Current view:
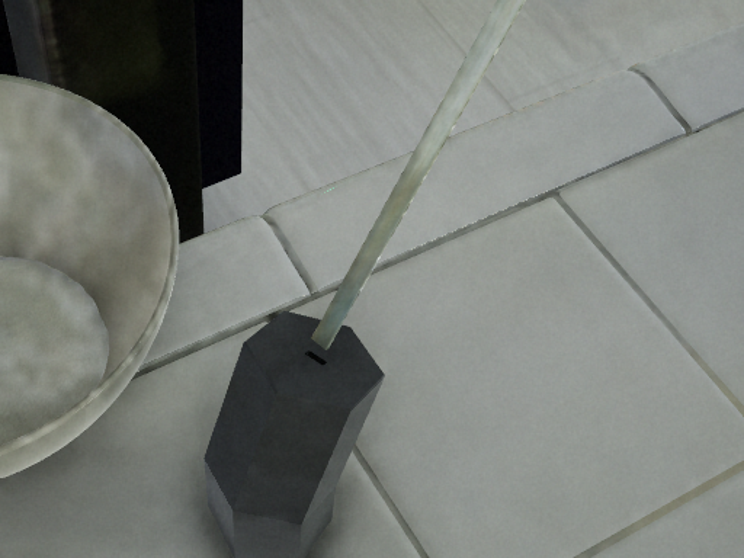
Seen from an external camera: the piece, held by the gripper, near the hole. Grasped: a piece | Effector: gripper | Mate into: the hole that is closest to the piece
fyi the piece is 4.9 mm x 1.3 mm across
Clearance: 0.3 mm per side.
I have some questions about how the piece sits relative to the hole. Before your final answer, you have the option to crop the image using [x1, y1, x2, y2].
[270, 250, 420, 400]
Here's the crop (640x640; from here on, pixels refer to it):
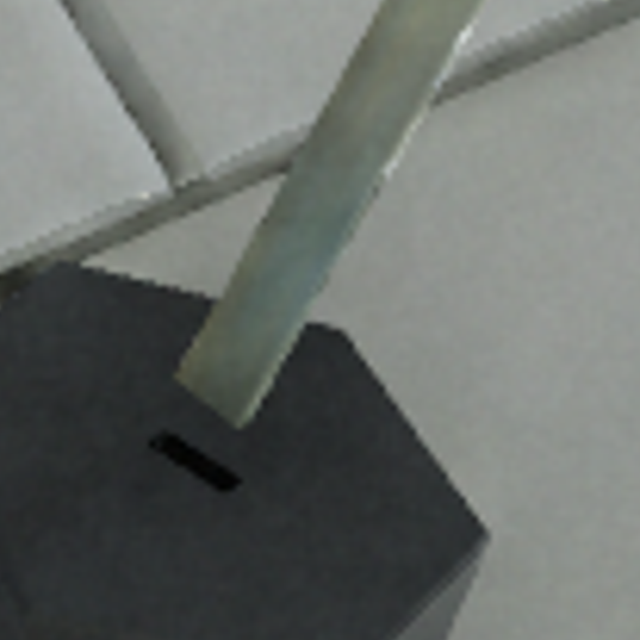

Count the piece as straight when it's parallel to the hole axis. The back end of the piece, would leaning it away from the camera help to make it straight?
Yes

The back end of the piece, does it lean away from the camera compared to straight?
No

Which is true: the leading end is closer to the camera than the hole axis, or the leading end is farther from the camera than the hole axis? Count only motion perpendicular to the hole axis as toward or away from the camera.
farther

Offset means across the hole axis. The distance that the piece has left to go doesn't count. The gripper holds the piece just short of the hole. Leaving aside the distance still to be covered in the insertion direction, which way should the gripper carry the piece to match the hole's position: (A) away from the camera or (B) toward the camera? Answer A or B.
B

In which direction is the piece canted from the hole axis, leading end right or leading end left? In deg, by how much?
left, 6°

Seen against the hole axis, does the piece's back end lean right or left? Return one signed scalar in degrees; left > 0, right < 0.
-6

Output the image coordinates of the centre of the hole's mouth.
(194, 461)

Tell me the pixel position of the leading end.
(212, 398)

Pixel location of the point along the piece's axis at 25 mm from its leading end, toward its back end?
(385, 89)

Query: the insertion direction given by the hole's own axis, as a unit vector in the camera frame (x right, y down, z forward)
[-0.31, 0.76, 0.56]

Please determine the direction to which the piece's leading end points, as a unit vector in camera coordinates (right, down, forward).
[-0.40, 0.70, 0.59]

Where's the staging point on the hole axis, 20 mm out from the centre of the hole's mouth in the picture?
(299, 196)

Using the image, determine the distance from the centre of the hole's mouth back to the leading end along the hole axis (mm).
3.3 mm

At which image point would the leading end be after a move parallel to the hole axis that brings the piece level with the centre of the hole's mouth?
(195, 441)

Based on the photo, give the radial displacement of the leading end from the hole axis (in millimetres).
1.8 mm
